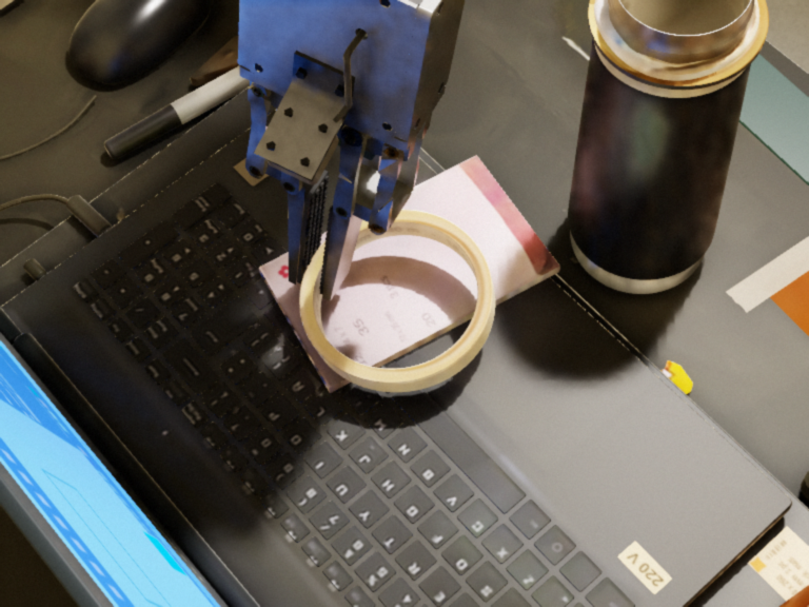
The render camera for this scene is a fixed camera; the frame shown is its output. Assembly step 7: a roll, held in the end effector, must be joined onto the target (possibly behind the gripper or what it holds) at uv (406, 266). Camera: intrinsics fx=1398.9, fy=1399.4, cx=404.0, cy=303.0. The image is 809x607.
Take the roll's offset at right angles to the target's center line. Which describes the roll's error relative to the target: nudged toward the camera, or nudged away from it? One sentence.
It's nudged toward the camera.
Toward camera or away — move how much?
30.1 mm away from the camera.
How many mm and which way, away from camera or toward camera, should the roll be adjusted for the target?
30.1 mm away from the camera.
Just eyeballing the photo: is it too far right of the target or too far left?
It's too far left.
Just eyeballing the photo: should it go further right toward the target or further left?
It should go further right.
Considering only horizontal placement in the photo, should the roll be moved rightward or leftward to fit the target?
It should be moved rightward.
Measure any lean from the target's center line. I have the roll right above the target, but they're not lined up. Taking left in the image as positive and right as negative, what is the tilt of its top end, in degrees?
6°
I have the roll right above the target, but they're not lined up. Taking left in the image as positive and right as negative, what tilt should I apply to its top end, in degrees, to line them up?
-6°
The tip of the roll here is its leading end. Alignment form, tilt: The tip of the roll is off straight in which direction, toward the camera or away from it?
The tip is off straight by 10° away from the camera.
